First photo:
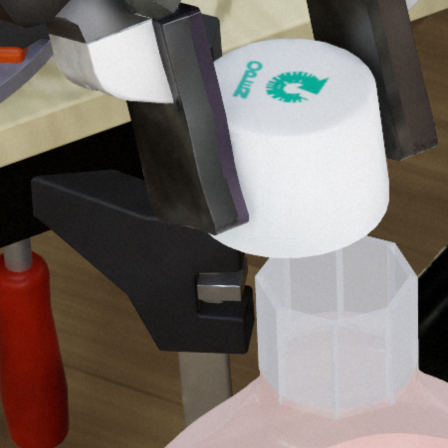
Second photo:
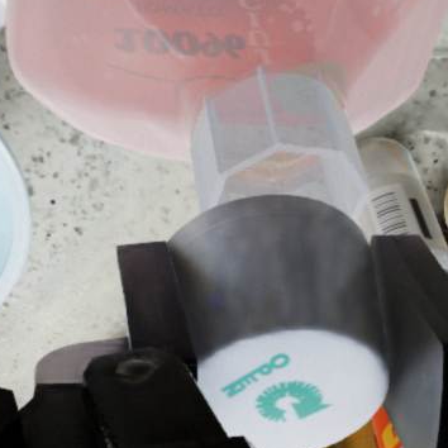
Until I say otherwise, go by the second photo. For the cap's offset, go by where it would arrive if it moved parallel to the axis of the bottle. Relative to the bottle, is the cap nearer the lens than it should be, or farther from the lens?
Nearer
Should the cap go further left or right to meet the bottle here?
right
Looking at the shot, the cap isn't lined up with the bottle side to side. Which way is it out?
Left
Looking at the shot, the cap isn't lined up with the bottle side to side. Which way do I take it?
Right
